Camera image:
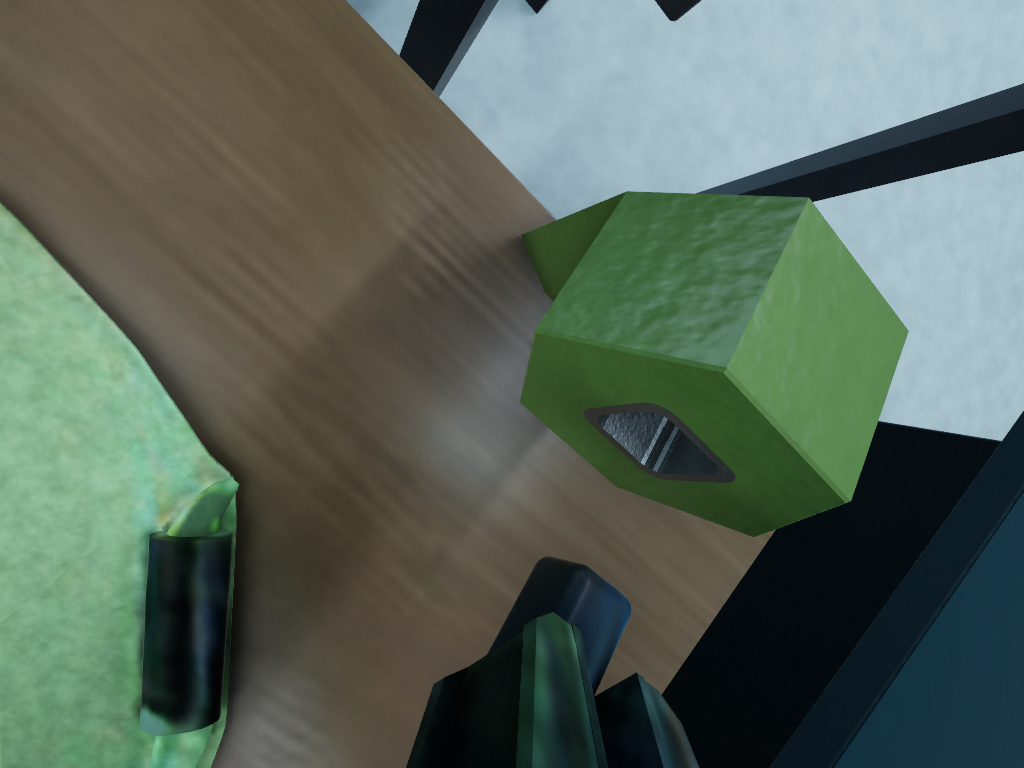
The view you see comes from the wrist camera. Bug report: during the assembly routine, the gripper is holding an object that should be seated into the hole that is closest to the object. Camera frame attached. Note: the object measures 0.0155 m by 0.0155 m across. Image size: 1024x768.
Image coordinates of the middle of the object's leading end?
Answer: (588, 575)

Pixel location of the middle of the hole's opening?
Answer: (655, 444)

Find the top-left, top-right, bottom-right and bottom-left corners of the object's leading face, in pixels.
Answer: (539, 549), (586, 560), (640, 603), (590, 588)

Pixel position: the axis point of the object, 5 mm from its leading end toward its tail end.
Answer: (576, 600)

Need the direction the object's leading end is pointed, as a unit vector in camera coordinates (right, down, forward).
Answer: [0.50, -0.77, 0.40]

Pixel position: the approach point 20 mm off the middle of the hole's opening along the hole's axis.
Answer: (609, 534)

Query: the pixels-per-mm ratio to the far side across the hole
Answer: 2.1

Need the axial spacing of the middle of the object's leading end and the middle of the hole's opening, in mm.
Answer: 27

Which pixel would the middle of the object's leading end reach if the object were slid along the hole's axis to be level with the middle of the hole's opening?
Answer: (648, 457)

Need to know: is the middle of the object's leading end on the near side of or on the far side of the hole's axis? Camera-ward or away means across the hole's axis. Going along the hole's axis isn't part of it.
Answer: Far side

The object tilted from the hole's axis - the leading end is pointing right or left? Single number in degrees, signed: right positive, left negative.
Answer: -1

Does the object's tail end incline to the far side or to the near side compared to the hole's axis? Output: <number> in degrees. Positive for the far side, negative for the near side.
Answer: -1
